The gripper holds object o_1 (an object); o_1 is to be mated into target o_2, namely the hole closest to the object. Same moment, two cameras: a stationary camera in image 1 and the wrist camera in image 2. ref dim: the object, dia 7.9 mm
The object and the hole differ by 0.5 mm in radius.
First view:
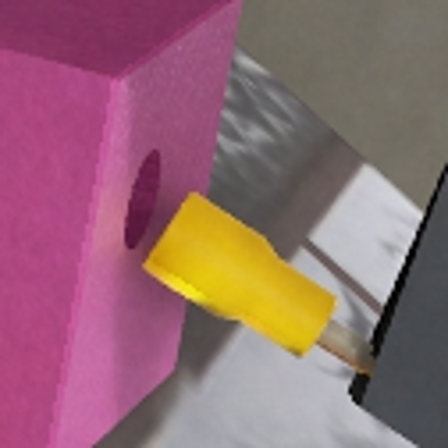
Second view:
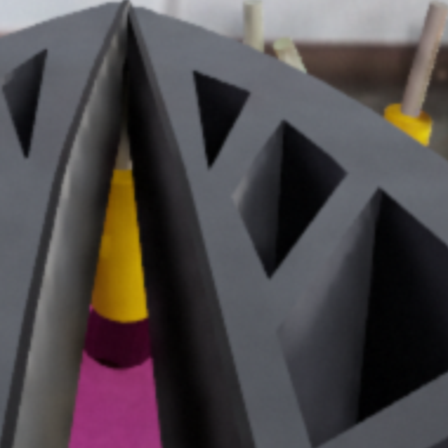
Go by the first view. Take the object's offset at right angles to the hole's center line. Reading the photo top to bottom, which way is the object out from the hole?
Toward the bottom

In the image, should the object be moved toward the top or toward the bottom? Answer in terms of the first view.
Top

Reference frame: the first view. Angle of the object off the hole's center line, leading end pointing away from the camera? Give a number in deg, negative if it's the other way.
-14

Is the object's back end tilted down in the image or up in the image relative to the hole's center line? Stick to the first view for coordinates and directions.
Down

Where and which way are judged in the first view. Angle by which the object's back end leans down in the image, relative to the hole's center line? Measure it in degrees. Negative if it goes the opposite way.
18
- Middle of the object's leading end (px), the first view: [166, 228]
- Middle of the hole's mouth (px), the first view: [142, 199]
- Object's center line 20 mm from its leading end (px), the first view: [362, 356]
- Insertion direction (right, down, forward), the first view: [-0.94, -0.23, 0.26]
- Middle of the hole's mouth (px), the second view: [118, 325]
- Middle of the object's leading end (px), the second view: [125, 295]
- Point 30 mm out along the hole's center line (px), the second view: [161, 154]
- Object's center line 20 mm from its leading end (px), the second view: [122, 126]
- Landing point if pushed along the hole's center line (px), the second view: [122, 308]
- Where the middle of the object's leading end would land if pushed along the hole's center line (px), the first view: [137, 221]

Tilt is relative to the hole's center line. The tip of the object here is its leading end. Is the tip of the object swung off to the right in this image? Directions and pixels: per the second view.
Yes.

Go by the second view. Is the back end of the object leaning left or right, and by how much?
Left, 13°
